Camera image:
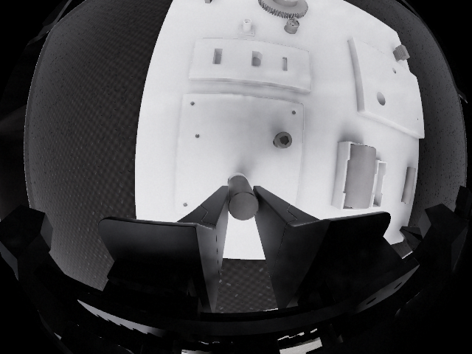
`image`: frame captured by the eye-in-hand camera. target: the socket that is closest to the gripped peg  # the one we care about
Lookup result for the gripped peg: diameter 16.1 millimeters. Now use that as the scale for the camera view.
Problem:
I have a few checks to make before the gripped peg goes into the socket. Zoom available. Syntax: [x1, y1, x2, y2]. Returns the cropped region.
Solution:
[200, 150, 300, 250]
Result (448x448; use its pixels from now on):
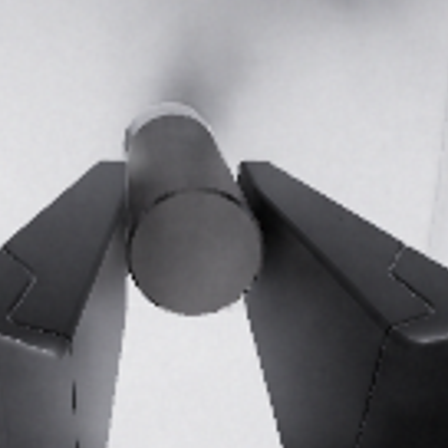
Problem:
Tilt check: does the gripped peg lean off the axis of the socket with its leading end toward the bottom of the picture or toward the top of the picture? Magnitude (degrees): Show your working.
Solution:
Leading end at (172, 158)
30 mm back along its center line: (184, 206)
If it were straight, that would be at (179, 191)
The difference has a component of 15.5 px toward the bottom of the picture
At about 7.03 px/mm, that's 15.5 / 7.03 = 2.2 mm
Its back end leans asin(2.2 / 30) = 4° that way, so its leading end points toward the top of the picture
Answer: up, 4 deg
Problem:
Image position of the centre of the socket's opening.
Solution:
(168, 147)
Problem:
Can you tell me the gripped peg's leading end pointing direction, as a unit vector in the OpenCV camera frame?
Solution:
[-0.04, -0.18, 0.98]
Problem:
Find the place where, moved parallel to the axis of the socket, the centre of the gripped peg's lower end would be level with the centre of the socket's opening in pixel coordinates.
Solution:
(171, 149)
